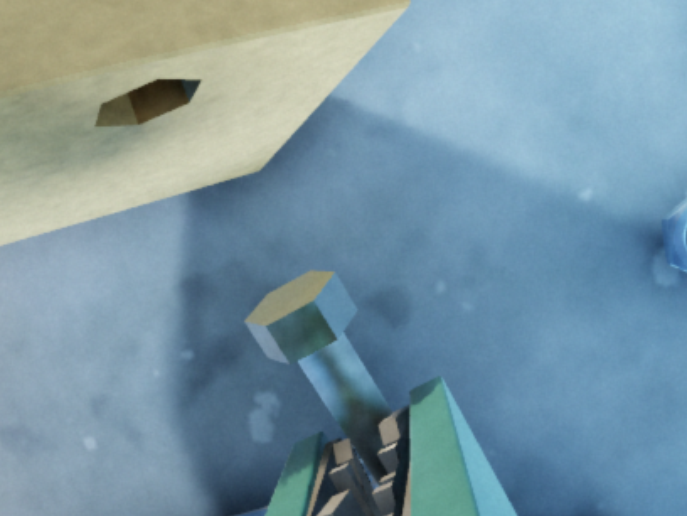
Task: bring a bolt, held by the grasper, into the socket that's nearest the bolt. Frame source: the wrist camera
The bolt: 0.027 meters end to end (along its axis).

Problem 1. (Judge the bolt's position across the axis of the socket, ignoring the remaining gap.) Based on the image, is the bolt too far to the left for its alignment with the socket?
No

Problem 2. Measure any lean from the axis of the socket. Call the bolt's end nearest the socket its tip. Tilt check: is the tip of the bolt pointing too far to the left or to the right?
left

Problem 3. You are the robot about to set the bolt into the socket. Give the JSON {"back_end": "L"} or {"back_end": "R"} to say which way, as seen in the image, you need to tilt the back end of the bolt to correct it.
{"back_end": "L"}

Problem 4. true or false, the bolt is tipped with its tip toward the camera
true

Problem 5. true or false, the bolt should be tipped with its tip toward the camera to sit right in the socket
false

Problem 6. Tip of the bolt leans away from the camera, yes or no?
No
